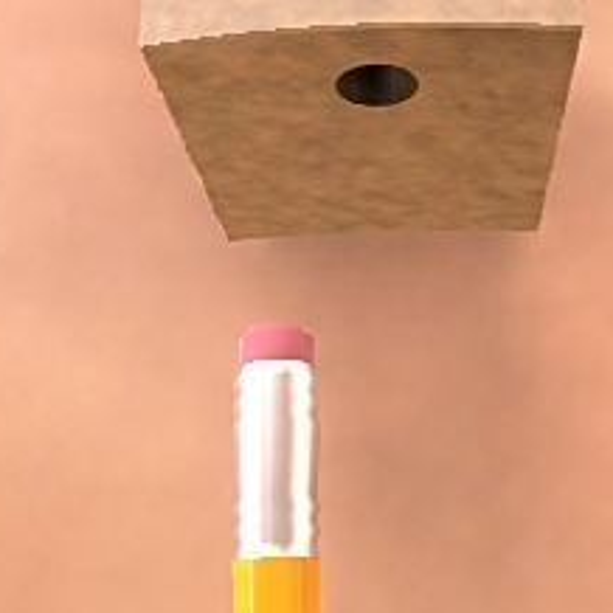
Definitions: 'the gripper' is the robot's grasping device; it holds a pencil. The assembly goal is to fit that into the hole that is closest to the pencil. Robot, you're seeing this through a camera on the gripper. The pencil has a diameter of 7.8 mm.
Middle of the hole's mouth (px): (376, 85)
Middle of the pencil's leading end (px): (277, 329)
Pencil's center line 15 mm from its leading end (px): (276, 484)
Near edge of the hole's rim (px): (378, 64)
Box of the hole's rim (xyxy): [335, 64, 418, 106]
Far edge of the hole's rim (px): (375, 106)
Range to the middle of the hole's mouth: 12.2 cm
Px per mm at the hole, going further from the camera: 5.1
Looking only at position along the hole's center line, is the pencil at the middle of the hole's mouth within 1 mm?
No
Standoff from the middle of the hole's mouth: 32.9 mm
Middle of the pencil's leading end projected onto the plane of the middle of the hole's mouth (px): (277, 56)
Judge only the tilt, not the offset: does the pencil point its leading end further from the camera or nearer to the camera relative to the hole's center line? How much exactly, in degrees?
6° nearer
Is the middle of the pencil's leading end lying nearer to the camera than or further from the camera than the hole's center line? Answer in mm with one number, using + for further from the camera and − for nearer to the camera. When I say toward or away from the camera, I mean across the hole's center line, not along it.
-6.0
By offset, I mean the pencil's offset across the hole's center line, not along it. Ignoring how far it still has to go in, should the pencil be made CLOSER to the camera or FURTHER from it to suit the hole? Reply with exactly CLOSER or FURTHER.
FURTHER
